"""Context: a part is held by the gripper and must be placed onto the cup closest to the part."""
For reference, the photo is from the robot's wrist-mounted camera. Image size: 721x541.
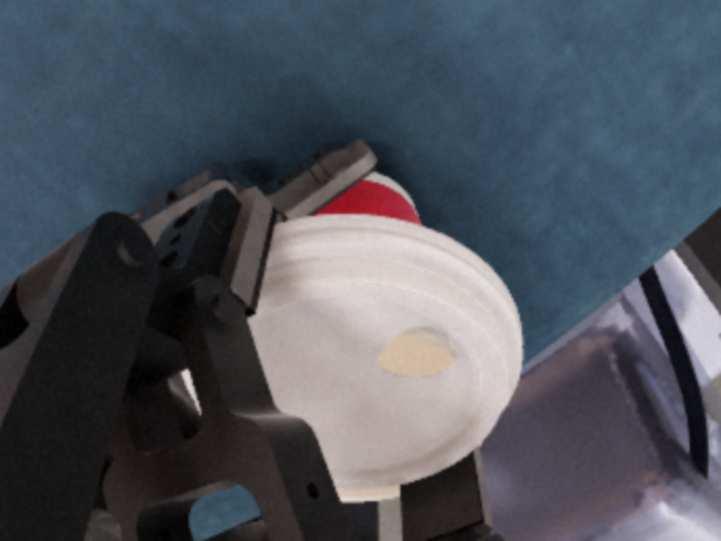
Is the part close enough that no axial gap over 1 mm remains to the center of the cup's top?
No
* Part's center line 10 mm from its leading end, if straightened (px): (348, 389)
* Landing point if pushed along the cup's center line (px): (350, 345)
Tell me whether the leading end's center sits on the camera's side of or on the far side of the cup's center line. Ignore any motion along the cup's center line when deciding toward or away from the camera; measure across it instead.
Camera's side
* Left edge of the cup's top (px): (207, 416)
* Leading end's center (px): (349, 359)
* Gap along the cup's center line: 5.3 mm
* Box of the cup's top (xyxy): [208, 320, 490, 503]
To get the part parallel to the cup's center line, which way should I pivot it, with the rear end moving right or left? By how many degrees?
0°
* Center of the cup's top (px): (348, 426)
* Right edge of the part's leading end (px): (518, 360)
